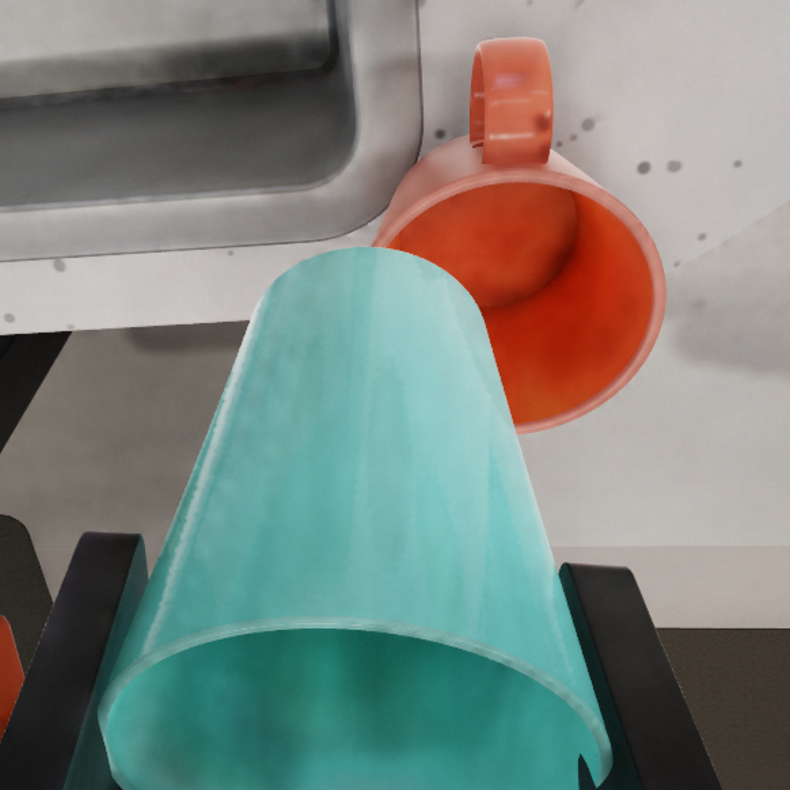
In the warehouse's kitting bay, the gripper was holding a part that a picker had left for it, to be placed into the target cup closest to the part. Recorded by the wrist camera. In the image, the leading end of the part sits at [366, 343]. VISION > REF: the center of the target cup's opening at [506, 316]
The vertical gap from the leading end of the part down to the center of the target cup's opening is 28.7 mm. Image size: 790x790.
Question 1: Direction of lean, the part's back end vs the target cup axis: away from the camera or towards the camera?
Away
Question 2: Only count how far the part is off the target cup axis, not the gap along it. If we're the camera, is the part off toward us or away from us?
toward us
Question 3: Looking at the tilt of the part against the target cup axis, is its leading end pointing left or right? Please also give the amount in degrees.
1.0 degrees right
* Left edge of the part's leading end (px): [252, 353]
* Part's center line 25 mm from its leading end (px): [362, 459]
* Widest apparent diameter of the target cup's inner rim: 291 px
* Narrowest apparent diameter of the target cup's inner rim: 242 px
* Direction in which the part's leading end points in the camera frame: [0.08, -0.60, 0.80]
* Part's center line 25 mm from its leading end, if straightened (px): [362, 444]
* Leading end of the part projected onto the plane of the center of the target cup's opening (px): [370, 260]
